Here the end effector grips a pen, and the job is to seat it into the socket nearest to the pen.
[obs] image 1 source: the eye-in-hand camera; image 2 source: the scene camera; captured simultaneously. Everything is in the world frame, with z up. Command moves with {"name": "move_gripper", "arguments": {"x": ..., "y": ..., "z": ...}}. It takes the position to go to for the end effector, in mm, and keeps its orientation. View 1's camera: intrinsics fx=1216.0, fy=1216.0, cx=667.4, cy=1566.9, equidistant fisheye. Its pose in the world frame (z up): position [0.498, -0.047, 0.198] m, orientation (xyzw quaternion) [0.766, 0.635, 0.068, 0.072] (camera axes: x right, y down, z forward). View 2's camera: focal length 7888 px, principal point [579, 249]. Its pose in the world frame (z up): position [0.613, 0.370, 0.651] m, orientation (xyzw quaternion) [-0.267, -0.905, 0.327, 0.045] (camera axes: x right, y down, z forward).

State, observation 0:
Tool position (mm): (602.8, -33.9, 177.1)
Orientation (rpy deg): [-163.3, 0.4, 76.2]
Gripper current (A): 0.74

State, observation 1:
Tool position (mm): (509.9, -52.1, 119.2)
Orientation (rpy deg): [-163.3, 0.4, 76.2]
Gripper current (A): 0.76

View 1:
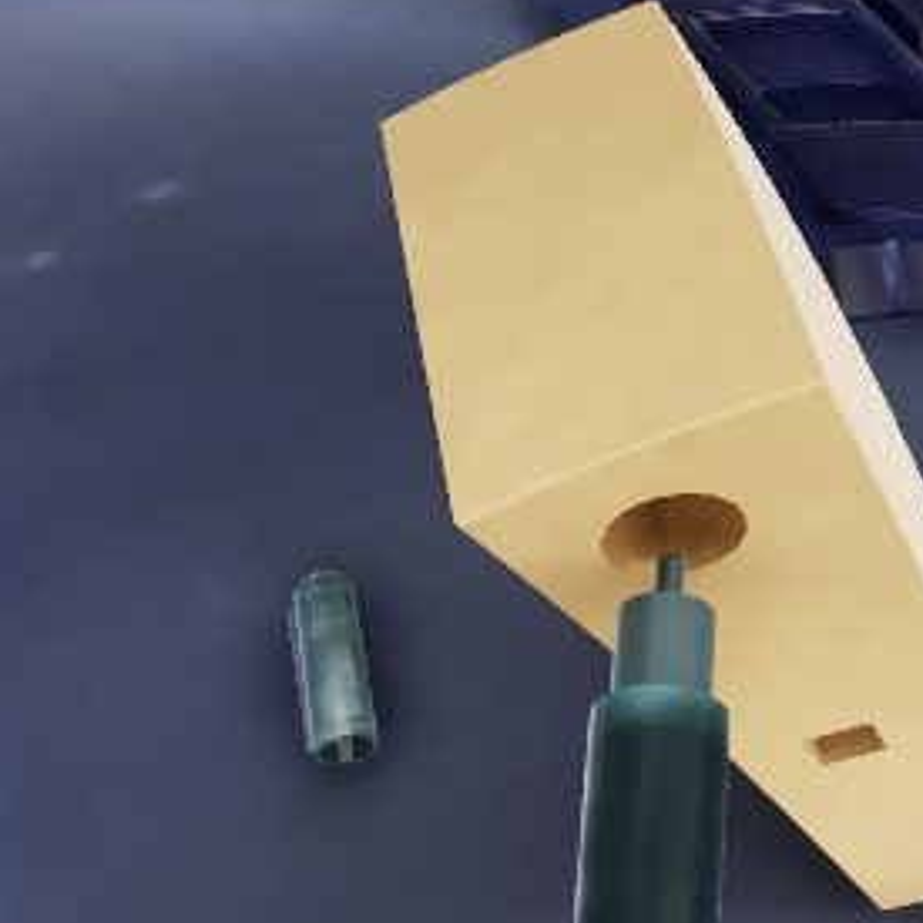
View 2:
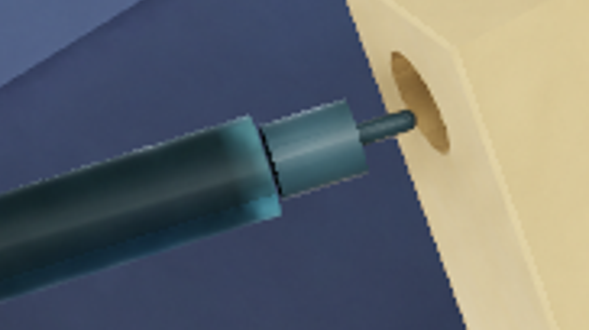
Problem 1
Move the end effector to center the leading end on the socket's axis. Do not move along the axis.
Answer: {"name": "move_gripper", "arguments": {"x": 509.9, "y": -51.8, "z": 121.1}}

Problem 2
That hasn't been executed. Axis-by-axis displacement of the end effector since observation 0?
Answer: (-92.9, -18.2, -57.9)

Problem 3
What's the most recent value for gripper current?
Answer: 0.76 A
